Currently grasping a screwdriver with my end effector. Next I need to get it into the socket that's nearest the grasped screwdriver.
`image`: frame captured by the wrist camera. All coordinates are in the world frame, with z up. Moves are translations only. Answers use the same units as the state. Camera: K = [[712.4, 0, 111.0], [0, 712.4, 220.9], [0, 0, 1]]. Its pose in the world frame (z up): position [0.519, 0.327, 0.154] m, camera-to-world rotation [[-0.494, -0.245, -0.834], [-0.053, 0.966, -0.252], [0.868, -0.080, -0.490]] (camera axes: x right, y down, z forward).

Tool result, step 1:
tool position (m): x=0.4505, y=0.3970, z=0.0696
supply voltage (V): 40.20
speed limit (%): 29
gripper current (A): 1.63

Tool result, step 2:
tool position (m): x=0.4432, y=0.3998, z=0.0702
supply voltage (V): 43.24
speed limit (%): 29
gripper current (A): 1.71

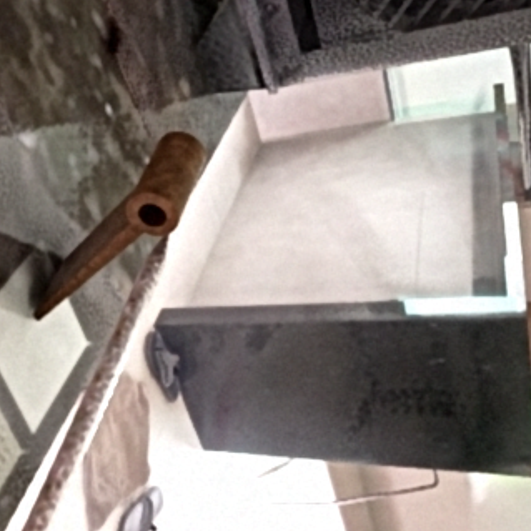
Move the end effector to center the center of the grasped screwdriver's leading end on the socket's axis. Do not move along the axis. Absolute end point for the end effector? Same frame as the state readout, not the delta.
x=0.4455, y=0.3981, z=0.0658

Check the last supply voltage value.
43.24 V

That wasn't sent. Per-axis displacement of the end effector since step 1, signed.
x=-0.0073, y=0.0028, z=0.0006
